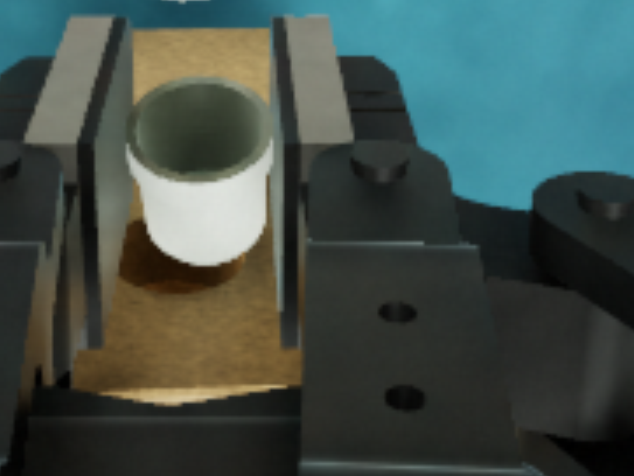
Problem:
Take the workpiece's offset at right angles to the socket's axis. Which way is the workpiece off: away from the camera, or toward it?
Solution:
away
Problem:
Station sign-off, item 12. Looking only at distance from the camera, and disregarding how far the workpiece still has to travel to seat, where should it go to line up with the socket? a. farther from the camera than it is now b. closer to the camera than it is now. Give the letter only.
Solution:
b
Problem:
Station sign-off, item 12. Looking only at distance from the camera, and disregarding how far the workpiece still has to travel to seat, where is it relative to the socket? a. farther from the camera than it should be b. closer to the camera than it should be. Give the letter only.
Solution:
a
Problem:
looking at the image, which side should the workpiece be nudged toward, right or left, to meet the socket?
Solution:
left
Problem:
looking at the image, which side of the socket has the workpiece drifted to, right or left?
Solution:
right
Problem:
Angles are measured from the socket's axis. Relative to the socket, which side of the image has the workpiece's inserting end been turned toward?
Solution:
Right
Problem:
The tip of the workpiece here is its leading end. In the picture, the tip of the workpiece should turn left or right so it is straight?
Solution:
left
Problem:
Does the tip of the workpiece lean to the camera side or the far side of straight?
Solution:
It leans to the far side, by 17°.
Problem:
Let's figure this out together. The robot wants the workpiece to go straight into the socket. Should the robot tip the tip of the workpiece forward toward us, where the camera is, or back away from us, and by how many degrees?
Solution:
Forward toward us, 17 degrees.
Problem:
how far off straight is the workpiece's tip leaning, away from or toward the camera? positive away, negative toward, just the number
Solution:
+17°
